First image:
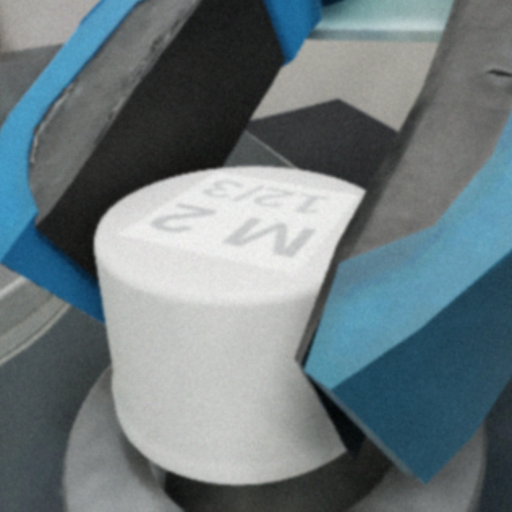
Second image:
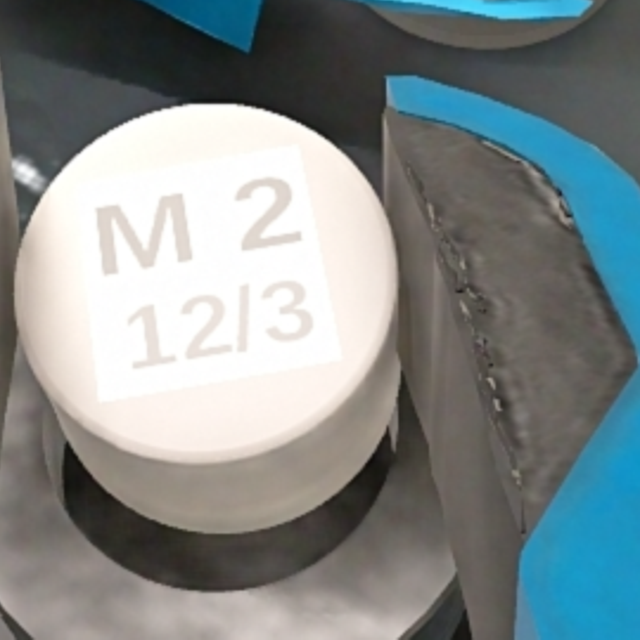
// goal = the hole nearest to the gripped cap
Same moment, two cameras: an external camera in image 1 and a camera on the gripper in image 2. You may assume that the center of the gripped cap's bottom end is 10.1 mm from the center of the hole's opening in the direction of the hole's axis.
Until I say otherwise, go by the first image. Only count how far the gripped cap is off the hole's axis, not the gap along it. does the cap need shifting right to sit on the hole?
yes
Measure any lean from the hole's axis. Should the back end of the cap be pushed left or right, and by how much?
Left, 5°
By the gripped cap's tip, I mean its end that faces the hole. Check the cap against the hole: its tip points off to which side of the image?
Left
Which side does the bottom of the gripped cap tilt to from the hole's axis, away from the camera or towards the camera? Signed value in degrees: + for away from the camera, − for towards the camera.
-4
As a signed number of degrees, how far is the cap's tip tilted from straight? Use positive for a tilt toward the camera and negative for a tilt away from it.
+4°
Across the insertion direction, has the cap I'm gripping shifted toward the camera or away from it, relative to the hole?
It has shifted toward the camera.
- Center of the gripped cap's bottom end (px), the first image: (254, 369)
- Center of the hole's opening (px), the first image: (277, 403)
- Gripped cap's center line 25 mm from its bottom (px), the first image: (249, 227)
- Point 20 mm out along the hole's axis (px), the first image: (265, 312)
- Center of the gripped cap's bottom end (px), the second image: (225, 354)
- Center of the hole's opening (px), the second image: (219, 411)
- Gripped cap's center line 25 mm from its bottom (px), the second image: (205, 275)
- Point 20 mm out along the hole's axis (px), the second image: (206, 339)
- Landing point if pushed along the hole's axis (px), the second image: (230, 389)
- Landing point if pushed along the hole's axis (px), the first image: (261, 412)
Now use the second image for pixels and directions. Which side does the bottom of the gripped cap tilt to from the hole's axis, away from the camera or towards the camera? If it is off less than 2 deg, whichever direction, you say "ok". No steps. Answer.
Away
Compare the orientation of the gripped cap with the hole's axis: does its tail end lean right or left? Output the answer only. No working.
Left
